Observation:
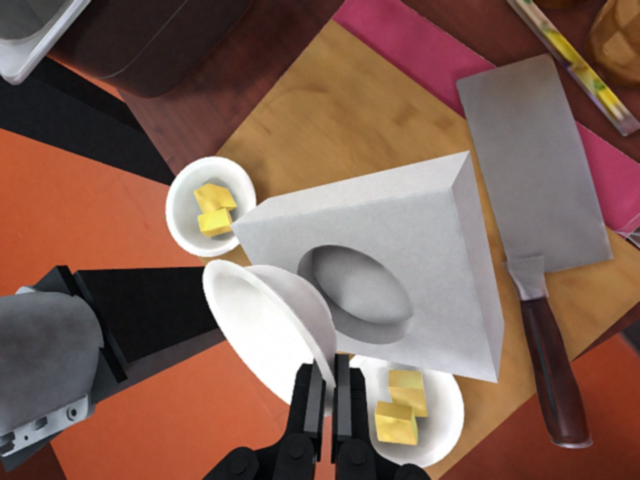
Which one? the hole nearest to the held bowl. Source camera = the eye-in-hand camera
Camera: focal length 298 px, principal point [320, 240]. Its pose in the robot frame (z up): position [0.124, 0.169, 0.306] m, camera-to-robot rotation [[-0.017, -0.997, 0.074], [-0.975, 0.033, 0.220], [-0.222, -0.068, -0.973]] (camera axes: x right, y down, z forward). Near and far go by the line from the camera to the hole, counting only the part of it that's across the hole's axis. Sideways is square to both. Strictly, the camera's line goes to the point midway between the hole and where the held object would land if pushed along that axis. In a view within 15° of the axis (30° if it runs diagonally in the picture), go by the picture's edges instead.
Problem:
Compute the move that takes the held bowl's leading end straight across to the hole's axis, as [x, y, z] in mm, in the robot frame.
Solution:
[-4.1, -22.2, 7.7]
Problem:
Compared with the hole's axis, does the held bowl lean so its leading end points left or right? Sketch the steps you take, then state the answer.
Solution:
Leading end at [304, 303]
30 mm back along its center line: [265, 337]
If it were straight, that would be at [272, 342]
The difference has a component of 8.4 px left
At about 1.94 px/mm, that's 8.4 / 1.94 = 4.3 mm
Its rear end leans asin(4.3 / 30) = 8° that way, so its leading end points right
Final answer: right
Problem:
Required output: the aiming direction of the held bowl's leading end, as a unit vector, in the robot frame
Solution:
[0.50, -0.49, -0.71]
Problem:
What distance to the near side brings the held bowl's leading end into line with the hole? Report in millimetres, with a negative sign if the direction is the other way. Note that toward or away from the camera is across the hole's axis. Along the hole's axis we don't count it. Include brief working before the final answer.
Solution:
Leading end at [304, 303], hole at [349, 298]
Gap along the axis ≈ 12.3 mm
Pushed straight in, it lands at [315, 289]
Its miss has a component of 14.2 px to the far side
Scale that way ≈ 1.02 px/mm
Offset = 14.2 / 1.02 = 13.9 mm
Final answer: 13.9
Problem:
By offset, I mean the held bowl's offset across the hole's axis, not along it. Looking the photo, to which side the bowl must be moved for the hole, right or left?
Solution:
Right
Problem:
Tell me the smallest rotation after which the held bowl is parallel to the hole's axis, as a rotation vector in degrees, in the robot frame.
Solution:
[6, -2, 6]
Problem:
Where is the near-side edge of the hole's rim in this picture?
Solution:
[379, 262]
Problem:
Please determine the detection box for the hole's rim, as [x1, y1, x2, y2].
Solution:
[297, 245, 413, 344]
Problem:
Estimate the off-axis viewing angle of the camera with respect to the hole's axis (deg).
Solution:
52
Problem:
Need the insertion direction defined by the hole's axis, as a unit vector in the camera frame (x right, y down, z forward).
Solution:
[0.51, -0.53, 0.68]
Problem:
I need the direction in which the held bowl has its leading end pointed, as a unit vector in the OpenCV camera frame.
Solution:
[0.63, -0.46, 0.62]
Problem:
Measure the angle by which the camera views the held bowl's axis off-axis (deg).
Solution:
61
